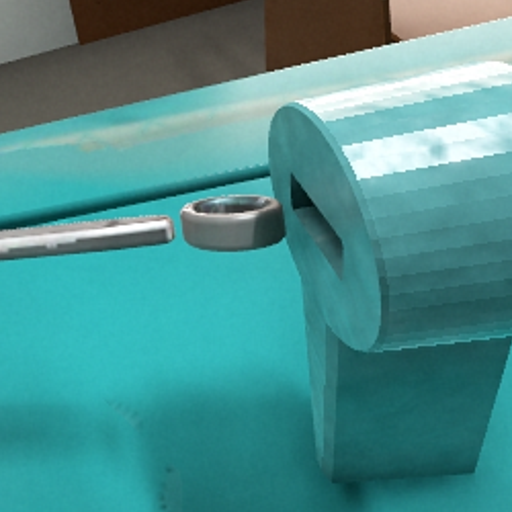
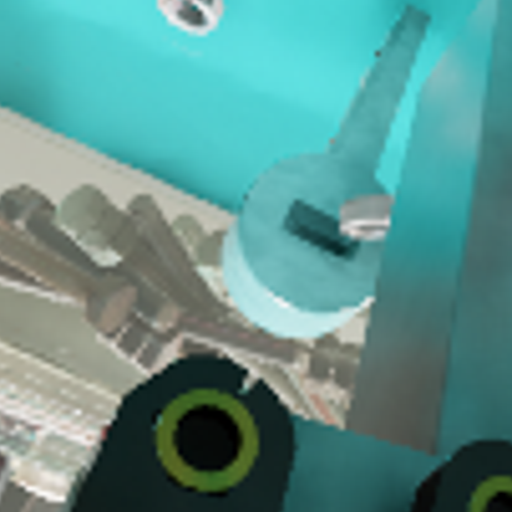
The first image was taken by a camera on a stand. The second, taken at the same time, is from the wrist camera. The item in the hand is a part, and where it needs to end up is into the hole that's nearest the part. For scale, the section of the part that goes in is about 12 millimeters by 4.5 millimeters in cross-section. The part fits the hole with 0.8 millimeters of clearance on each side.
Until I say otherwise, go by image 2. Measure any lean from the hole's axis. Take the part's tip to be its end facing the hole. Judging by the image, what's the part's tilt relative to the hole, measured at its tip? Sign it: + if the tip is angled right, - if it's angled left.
-4.0°

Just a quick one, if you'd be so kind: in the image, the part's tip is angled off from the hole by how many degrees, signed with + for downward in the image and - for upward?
-3.4°

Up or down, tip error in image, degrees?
Up 3.4°

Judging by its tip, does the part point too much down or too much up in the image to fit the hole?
up

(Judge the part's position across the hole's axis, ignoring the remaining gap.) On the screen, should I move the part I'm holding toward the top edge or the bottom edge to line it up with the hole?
bottom

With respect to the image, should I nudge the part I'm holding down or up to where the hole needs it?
down

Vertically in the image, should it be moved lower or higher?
Lower

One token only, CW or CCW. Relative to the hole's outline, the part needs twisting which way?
CW

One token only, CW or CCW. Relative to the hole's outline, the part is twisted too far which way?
CCW

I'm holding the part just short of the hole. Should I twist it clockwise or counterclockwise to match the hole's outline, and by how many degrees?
Clockwise, 25.5 degrees.

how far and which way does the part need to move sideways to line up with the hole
6.9 mm left
